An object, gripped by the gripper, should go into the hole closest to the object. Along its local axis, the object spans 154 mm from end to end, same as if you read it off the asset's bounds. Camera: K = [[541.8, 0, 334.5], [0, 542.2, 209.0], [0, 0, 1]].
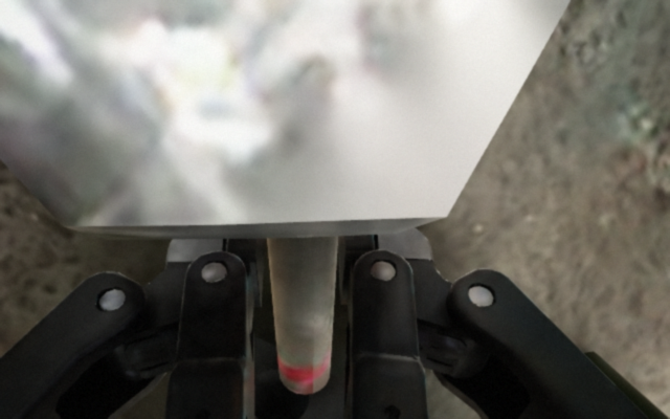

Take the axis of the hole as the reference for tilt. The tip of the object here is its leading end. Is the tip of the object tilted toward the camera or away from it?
away
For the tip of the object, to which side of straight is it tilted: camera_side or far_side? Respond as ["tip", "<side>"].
["tip", "far_side"]
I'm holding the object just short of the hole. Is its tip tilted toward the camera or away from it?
Away from the camera.
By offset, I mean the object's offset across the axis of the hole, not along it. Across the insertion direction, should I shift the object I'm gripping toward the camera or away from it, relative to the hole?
I should shift it toward the camera.
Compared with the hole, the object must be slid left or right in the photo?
Left
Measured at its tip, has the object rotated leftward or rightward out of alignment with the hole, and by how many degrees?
Rightward, 6.2°
